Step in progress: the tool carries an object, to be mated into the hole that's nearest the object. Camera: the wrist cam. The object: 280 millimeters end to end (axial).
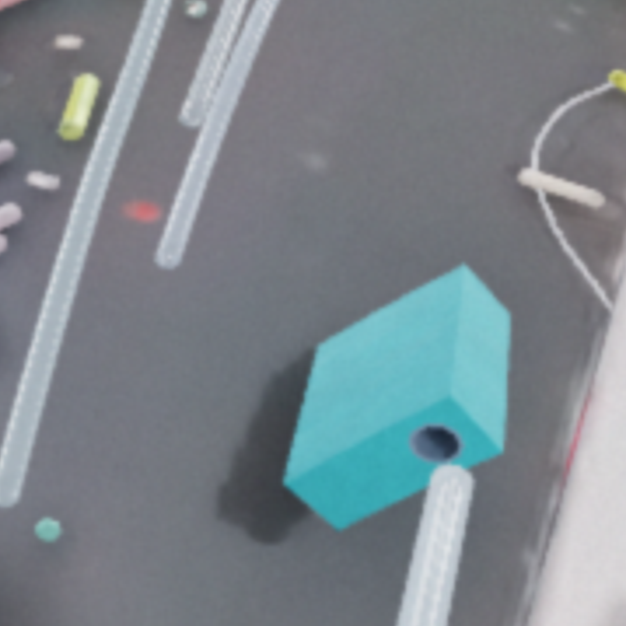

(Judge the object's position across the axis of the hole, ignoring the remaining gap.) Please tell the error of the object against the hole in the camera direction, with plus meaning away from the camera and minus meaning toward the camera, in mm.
-5 mm

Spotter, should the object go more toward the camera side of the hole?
No

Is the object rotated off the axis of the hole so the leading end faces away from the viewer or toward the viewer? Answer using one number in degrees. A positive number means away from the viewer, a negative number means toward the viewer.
1

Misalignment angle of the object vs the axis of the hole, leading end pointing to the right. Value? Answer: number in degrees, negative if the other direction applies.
3

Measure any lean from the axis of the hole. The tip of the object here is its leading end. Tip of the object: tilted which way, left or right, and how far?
3° to the right
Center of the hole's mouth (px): (436, 443)
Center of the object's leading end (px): (453, 472)
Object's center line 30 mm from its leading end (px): (430, 586)
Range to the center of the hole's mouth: 21.1 cm
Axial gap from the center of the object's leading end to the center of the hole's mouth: 14 mm
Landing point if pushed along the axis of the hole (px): (458, 426)
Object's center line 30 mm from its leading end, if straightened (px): (441, 589)
